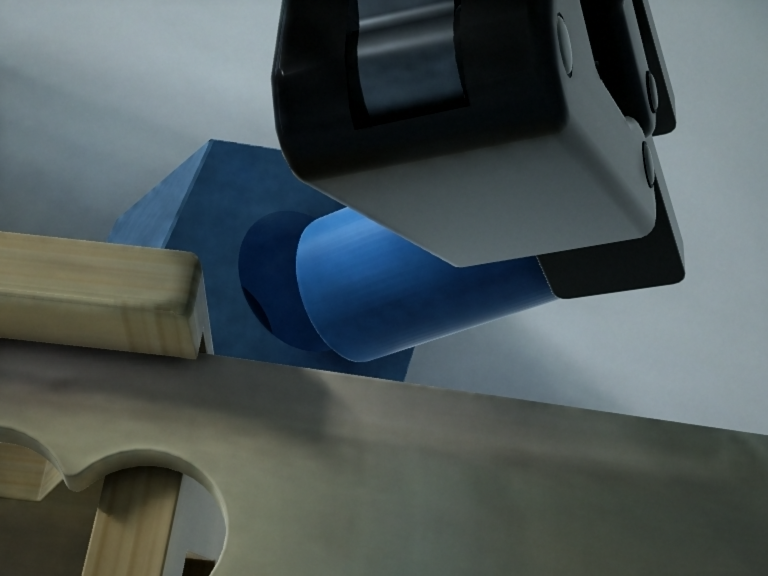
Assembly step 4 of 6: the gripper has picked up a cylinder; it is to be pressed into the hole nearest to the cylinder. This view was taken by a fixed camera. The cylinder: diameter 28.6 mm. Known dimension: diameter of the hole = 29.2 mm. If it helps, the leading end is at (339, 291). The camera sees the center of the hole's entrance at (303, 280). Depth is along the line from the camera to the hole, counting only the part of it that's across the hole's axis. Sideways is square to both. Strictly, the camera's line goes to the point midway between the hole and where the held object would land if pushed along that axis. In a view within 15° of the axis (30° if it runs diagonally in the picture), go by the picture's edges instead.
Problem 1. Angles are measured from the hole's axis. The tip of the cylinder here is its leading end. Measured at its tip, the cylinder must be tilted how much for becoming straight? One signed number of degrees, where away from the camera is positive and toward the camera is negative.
+16°
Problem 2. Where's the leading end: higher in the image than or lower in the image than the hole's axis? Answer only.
lower
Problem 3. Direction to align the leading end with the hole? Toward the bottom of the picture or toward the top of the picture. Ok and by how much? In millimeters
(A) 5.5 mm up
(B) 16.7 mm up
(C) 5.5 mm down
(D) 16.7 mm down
A
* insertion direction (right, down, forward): [-0.59, 0.34, 0.73]
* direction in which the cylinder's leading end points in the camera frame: [-0.82, 0.29, 0.50]
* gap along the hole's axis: 8.3 mm
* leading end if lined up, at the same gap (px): (327, 265)
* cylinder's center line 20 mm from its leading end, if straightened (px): (402, 253)
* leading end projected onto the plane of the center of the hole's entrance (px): (315, 305)
